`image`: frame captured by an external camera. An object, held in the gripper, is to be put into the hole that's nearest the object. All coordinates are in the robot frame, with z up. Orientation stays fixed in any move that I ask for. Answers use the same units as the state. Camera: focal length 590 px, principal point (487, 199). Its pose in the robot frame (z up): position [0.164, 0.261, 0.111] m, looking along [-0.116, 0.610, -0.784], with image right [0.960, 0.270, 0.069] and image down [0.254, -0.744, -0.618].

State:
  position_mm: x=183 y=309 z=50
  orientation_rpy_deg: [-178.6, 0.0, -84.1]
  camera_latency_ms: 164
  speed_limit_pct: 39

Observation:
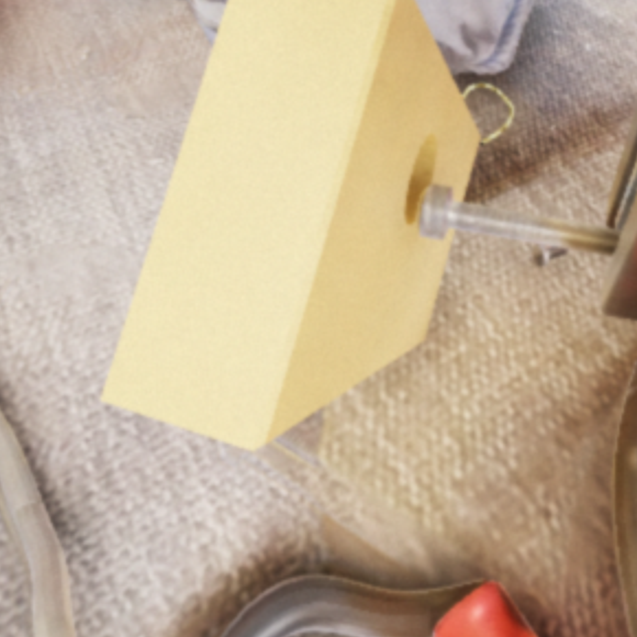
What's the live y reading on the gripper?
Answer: 309
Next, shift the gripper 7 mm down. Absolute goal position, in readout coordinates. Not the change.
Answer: x=183 y=309 z=43
